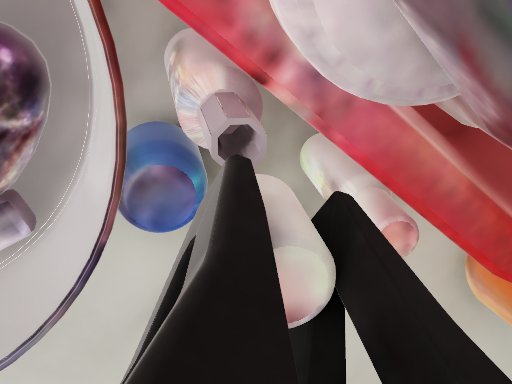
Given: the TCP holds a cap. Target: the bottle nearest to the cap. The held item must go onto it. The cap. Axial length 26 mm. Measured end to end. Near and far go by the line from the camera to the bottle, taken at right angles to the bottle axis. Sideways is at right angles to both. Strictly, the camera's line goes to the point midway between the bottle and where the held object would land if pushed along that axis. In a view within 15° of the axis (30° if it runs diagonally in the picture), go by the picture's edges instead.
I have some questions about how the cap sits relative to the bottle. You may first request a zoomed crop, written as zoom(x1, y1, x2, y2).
zoom(120, 80, 380, 340)
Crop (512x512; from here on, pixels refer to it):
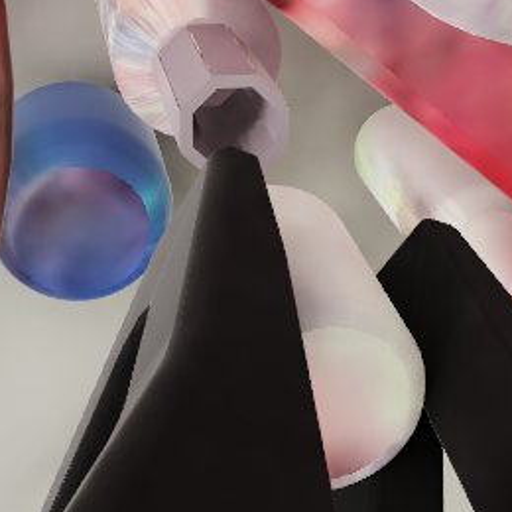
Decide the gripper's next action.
Shift the cap 3 mm right and 6 mm closer to the camera. Then push it straight on.
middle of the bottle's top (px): (234, 128)
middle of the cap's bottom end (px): (262, 262)
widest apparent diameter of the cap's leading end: 176 px
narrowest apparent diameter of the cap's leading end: 156 px
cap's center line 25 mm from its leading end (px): (321, 400)
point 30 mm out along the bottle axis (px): (291, 240)
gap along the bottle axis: 20 mm
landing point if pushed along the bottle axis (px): (230, 186)
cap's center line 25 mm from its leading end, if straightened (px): (323, 400)
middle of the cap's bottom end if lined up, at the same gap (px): (268, 195)
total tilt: 0.5°
